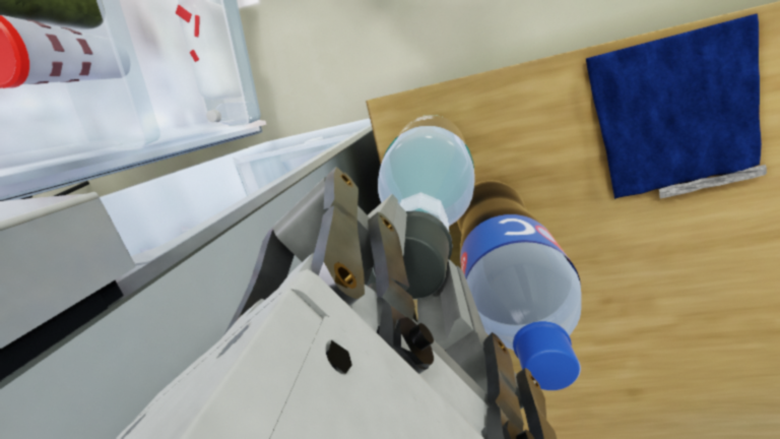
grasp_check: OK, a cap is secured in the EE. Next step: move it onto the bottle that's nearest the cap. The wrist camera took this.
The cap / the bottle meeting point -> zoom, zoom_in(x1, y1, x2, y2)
zoom_in(340, 150, 480, 290)
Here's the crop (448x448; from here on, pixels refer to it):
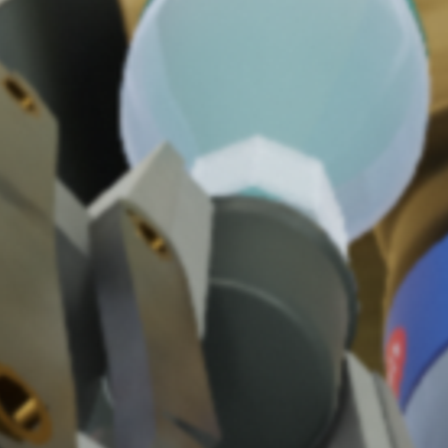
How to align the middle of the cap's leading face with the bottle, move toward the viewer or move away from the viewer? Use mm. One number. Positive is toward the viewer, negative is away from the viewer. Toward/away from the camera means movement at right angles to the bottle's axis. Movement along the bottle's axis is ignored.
4.9
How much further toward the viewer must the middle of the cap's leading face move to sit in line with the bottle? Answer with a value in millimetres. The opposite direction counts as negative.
4.9
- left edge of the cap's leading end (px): (130, 280)
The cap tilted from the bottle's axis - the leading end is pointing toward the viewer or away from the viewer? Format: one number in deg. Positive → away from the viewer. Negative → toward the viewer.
-3
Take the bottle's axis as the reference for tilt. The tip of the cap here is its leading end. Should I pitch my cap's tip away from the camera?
Yes.
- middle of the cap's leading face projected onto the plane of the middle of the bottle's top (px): (243, 294)
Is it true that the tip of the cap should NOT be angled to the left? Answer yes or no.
no
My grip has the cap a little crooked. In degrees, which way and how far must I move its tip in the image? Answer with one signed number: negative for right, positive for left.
5°
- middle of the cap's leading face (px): (242, 301)
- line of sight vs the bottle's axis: 24°
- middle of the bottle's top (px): (252, 268)
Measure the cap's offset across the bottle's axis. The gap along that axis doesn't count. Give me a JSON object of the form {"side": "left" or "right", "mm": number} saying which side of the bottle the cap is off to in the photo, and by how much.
{"side": "left", "mm": 0.9}
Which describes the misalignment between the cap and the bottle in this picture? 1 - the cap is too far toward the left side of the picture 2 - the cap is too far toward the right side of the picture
1
